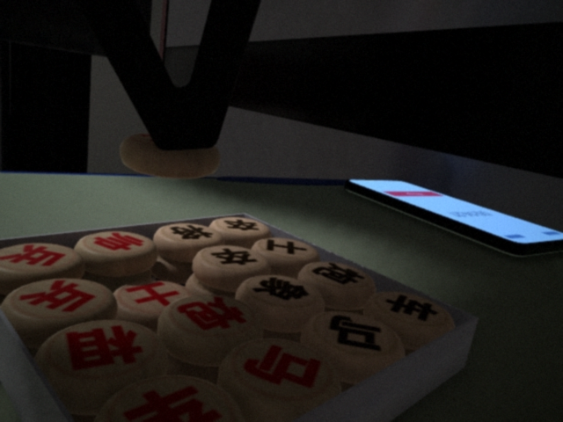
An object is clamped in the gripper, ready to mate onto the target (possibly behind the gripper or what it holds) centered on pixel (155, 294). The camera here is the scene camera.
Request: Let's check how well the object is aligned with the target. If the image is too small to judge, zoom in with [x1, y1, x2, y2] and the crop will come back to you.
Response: [0, 100, 300, 400]
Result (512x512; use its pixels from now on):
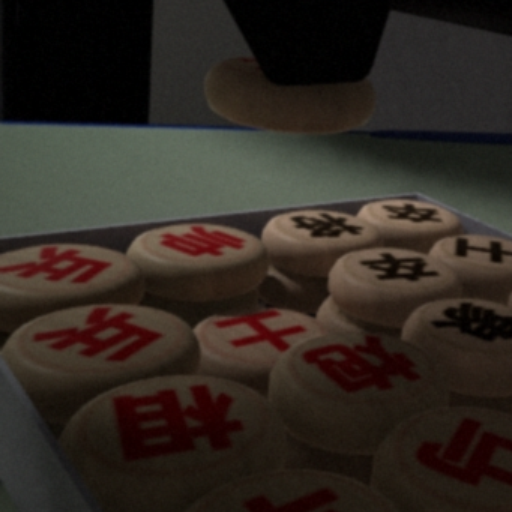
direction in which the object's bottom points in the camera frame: [-0.14, 0.95, 0.27]
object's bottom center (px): [290, 118]
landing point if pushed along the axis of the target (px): [272, 339]
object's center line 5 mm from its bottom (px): [292, 87]
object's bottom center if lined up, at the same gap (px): [282, 114]

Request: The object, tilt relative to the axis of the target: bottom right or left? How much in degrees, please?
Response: right, 1°
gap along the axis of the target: 39.6 mm
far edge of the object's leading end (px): [291, 102]
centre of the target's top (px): [264, 332]

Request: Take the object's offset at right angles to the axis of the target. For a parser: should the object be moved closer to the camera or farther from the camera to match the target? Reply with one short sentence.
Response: It should be moved farther from the camera.

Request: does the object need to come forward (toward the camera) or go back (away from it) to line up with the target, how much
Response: back, 2.5 mm
